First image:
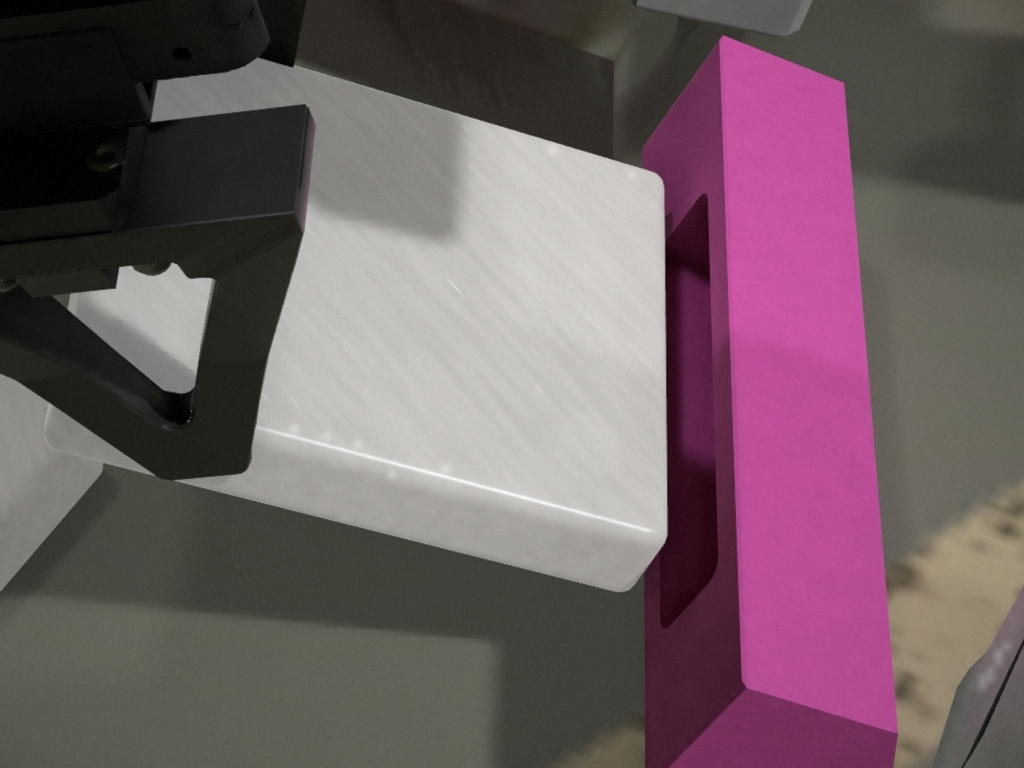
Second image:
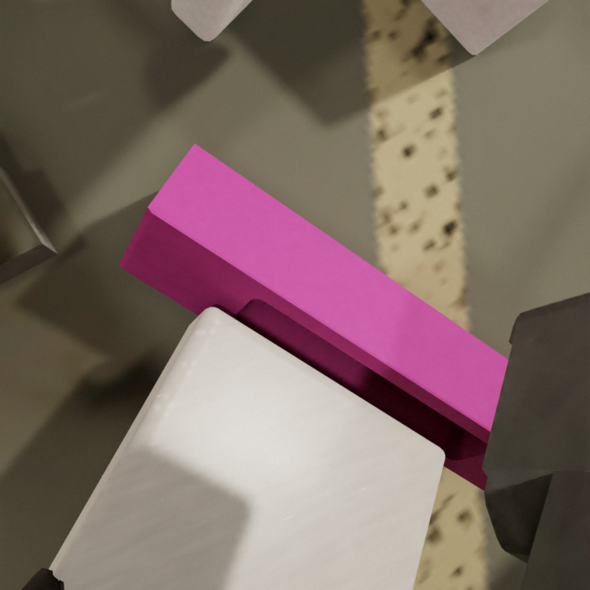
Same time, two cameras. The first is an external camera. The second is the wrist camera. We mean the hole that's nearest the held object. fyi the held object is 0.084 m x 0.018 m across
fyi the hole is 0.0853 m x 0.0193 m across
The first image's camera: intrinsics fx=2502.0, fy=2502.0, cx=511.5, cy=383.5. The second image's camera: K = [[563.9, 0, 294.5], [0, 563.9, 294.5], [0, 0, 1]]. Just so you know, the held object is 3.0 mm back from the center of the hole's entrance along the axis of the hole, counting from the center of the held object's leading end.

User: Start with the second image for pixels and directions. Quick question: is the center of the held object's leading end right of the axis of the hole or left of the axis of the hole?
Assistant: Left

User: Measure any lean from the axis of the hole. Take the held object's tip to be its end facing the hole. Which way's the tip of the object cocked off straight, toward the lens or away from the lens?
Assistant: Toward

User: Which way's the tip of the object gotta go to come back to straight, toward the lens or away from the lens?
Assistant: Away

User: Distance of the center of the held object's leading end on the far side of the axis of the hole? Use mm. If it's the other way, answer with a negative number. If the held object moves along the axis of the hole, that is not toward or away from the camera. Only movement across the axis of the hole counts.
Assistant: +2

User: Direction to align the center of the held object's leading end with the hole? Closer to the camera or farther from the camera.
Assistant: Closer

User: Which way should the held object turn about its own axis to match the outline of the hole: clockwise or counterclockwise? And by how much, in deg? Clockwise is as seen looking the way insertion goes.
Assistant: 1° counterclockwise

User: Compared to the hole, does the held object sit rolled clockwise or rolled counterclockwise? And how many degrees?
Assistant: 1° clockwise

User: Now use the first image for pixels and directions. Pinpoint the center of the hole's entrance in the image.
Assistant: (685, 399)

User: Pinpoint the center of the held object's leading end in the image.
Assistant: (650, 375)

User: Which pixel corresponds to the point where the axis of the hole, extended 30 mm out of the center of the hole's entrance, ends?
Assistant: (524, 344)

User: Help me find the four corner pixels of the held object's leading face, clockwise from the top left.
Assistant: (668, 173), (672, 541), (630, 599), (631, 233)

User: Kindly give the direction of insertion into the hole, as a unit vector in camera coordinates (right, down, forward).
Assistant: [0.90, 0.30, 0.30]

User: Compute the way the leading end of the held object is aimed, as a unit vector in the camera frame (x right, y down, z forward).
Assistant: [0.93, 0.25, 0.25]

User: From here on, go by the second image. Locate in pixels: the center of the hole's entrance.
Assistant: (364, 387)

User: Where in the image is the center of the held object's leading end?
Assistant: (322, 386)

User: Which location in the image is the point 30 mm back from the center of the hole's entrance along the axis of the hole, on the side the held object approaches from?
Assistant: (333, 484)

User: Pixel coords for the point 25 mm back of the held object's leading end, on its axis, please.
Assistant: (291, 465)

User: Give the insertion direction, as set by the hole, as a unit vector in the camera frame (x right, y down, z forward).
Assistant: [0.33, -0.74, 0.58]

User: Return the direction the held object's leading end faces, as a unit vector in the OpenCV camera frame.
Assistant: [0.37, -0.78, 0.51]

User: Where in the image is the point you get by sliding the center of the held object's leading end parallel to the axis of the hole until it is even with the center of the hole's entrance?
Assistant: (325, 377)

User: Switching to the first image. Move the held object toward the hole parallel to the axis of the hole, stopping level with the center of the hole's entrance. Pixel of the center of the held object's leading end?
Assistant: (665, 381)
